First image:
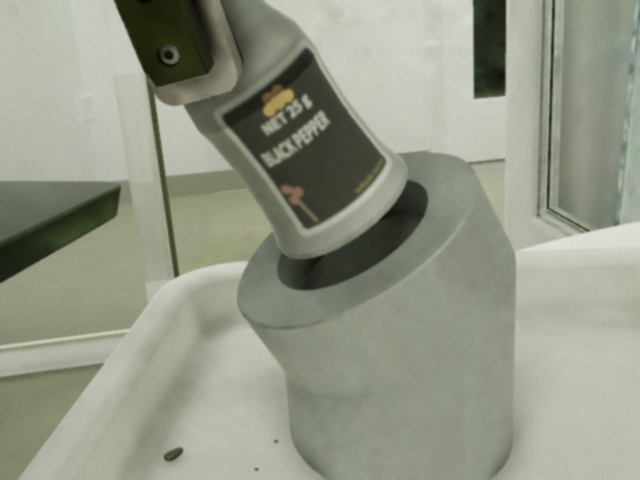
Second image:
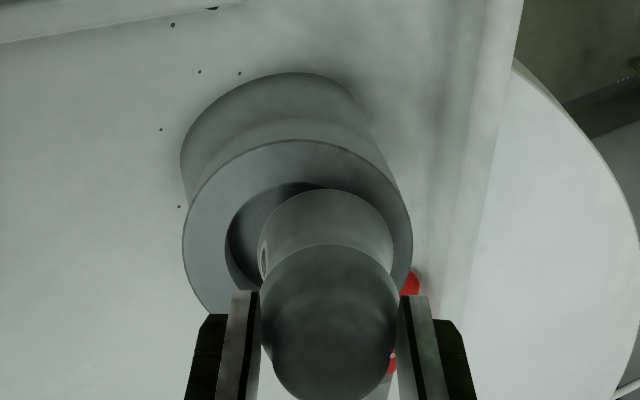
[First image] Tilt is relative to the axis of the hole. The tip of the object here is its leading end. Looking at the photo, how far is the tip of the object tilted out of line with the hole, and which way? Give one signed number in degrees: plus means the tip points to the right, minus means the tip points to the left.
4°
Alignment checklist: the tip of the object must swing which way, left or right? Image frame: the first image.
left
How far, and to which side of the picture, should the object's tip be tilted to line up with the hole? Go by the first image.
4° to the left
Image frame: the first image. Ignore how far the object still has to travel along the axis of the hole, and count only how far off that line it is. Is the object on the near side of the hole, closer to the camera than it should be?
No
